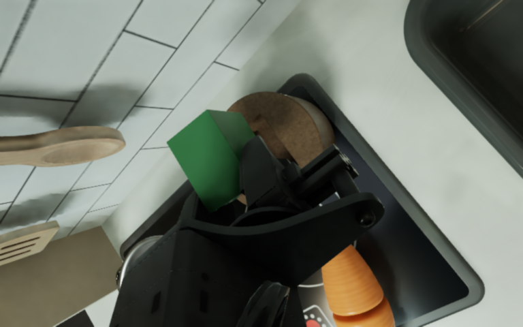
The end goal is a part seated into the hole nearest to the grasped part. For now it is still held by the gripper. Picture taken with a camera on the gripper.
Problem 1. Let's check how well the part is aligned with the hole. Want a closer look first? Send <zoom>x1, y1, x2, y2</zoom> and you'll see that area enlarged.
<zoom>180, 60, 350, 230</zoom>
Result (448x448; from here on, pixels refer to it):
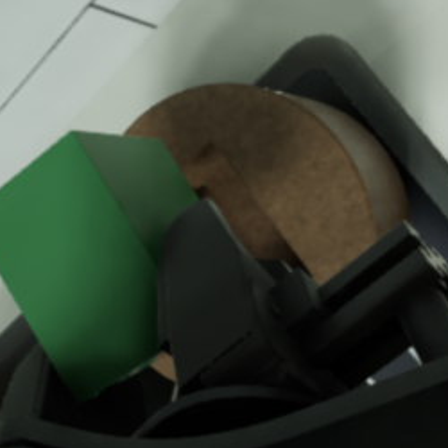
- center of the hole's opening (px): (219, 244)
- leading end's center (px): (161, 250)
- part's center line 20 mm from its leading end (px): (119, 260)
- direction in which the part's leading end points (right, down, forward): [0.33, -0.12, 0.94]
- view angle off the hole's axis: 26°
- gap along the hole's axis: 27.4 mm
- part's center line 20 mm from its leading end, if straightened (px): (109, 260)
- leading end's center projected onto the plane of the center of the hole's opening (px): (217, 239)
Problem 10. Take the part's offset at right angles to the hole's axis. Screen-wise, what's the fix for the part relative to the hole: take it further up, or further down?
Take it further down on the screen.
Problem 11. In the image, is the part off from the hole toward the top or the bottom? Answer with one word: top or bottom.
top
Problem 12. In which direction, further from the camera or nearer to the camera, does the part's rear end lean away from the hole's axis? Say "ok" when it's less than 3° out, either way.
nearer
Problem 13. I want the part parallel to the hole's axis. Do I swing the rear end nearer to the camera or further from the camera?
further
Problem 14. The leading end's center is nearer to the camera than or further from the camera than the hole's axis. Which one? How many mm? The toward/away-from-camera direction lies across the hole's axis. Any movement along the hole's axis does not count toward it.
0.3 mm further
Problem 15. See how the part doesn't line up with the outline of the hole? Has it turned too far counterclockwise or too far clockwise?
clockwise
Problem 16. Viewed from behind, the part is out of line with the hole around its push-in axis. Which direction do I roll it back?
Counterclockwise
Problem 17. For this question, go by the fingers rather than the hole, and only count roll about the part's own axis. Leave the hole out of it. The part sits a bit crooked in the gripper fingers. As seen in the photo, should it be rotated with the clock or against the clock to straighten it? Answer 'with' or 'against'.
against
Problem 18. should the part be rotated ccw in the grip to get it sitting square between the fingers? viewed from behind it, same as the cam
yes
